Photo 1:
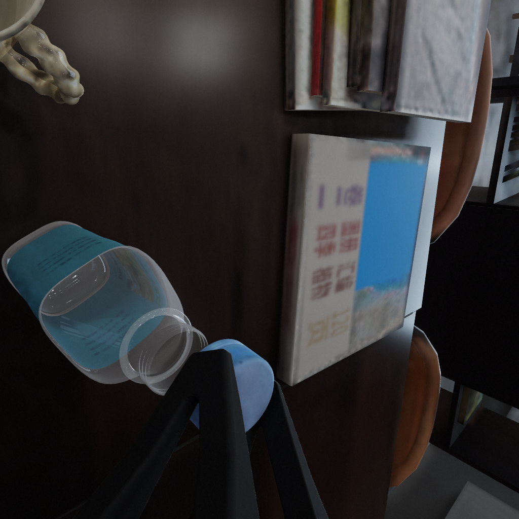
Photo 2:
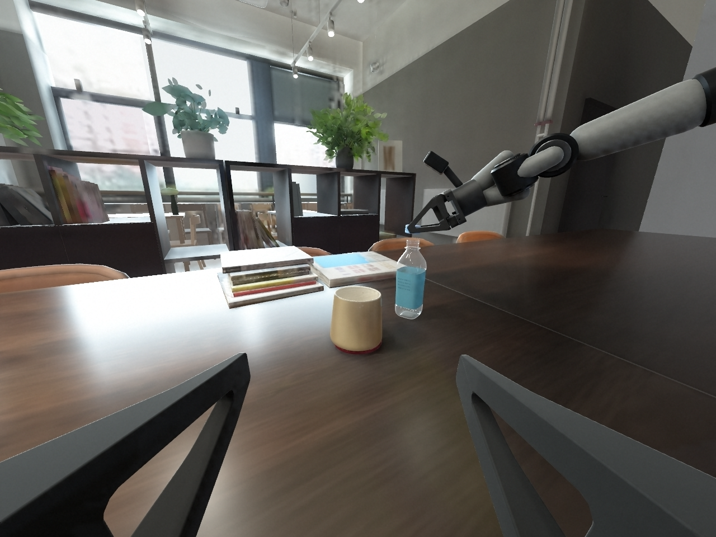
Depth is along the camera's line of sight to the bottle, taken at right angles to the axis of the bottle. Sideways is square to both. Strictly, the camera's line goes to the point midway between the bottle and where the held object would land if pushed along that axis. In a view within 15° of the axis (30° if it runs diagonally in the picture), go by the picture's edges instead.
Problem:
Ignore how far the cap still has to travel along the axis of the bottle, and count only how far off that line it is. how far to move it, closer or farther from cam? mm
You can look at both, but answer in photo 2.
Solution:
closer, 5.8 mm
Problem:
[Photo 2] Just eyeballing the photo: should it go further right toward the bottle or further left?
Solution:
It should go further right.
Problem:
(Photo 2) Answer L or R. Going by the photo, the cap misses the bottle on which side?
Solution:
L
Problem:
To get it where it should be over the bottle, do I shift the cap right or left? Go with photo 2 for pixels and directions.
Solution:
right
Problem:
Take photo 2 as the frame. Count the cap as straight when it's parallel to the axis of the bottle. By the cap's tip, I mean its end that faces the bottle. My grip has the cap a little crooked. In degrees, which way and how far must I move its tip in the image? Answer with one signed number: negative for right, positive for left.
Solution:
-4°
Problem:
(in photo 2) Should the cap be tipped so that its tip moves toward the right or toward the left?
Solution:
Its tip should move toward the right.
